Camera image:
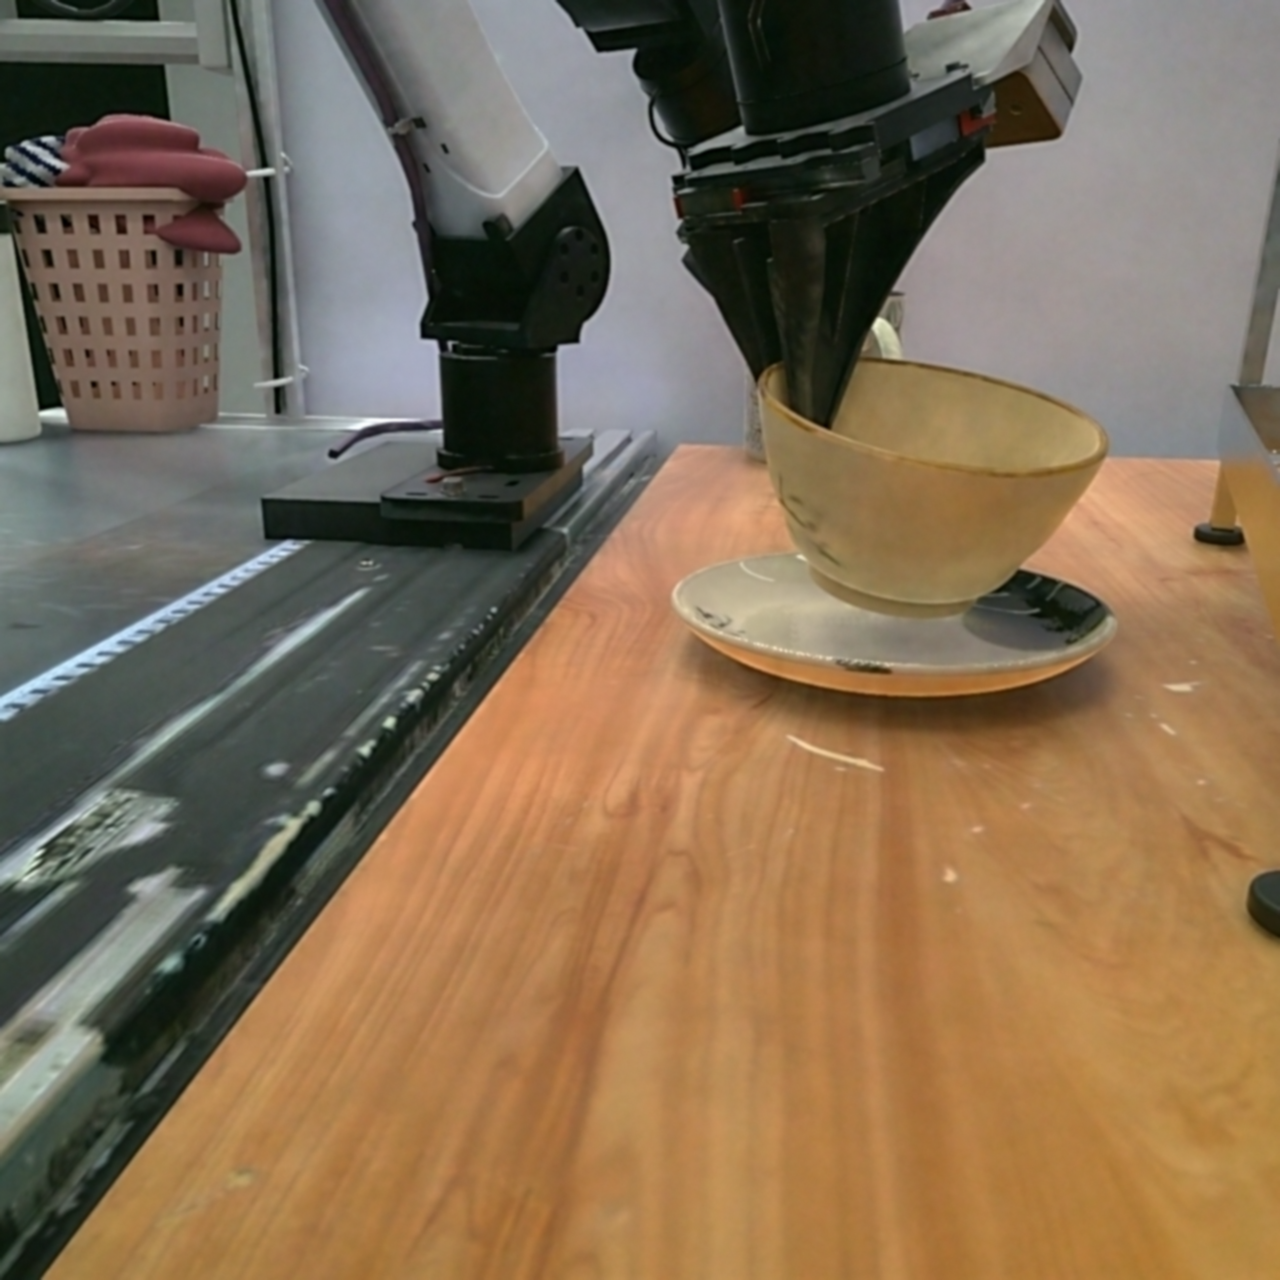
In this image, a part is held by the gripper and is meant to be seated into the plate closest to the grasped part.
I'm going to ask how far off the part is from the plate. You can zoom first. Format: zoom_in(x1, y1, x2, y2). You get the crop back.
zoom_in(560, 70, 1280, 790)
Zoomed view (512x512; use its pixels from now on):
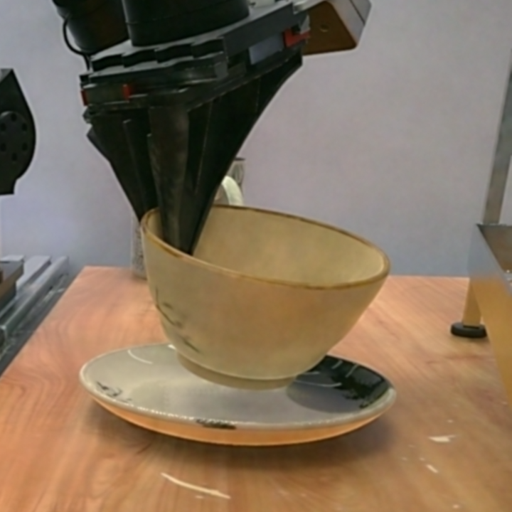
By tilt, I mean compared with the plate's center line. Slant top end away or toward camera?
away
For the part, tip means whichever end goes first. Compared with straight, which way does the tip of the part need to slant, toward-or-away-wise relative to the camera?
Toward the camera
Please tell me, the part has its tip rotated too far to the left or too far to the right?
Too far to the left.
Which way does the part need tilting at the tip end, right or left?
Right
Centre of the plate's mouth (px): (232, 377)
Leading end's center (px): (235, 363)
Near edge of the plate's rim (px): (228, 425)
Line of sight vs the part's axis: 66.7°
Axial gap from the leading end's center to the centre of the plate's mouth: 7.6 mm
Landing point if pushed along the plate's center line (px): (233, 378)
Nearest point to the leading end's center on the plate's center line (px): (233, 362)
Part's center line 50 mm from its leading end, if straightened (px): (242, 261)
